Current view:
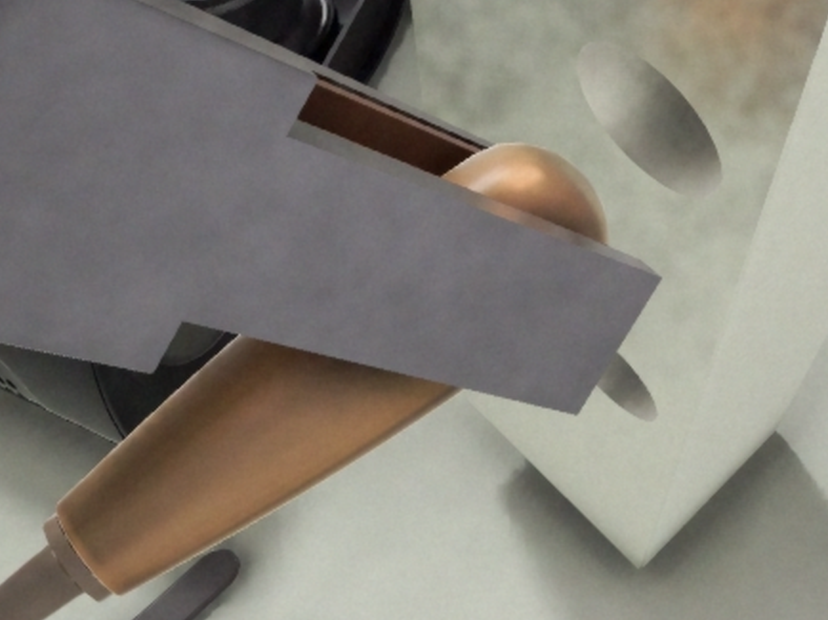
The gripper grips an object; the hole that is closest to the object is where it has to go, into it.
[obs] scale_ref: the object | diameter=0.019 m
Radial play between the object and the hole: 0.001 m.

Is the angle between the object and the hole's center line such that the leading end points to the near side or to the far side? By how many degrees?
near side, 6 deg

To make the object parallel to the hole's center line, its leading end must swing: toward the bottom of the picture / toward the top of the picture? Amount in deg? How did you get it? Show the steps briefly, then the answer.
Leading end at (586, 182)
50 mm back along its center line: (185, 483)
If it were straight, that would be at (210, 518)
The difference has a component of 43.3 px toward the top of the picture
At about 10.58 px/mm, that's 43.3 / 10.58 = 4.1 mm
Its back end leans asin(4.1 / 50) = 5° that way, so its leading end points toward the bottom of the picture
Answer: up, 5 deg
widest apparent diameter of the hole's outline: 197 px
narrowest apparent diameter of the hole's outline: 82 px
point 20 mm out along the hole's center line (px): (513, 240)
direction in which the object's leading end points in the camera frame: [0.79, -0.58, 0.22]
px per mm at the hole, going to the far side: 3.9
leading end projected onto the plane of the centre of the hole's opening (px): (651, 124)
